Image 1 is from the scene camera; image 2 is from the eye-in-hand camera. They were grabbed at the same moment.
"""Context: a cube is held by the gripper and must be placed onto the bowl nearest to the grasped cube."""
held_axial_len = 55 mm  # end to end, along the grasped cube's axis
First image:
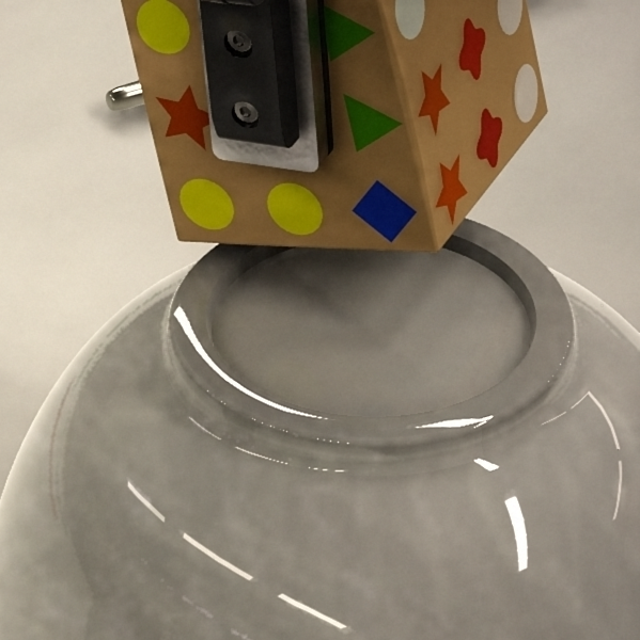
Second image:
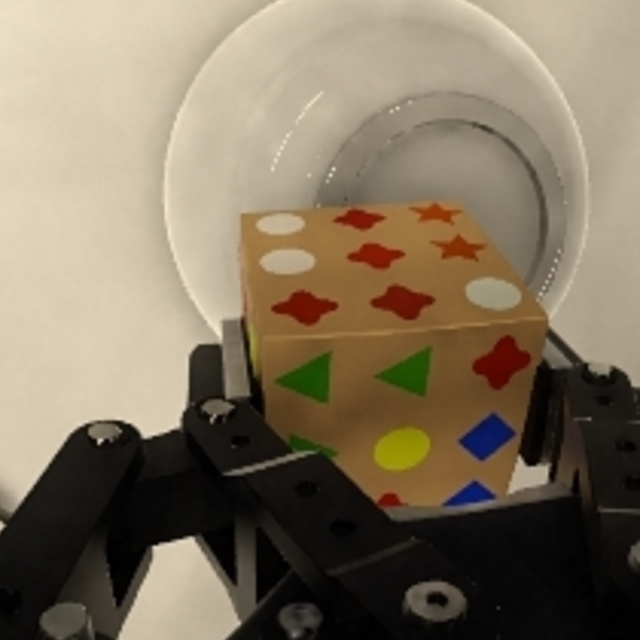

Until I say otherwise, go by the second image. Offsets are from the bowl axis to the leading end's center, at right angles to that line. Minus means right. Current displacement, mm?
28.8 mm
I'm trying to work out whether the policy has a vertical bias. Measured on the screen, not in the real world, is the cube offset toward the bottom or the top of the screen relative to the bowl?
Bottom
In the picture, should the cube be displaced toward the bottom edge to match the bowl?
No
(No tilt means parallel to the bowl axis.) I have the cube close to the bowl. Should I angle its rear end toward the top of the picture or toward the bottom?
Top
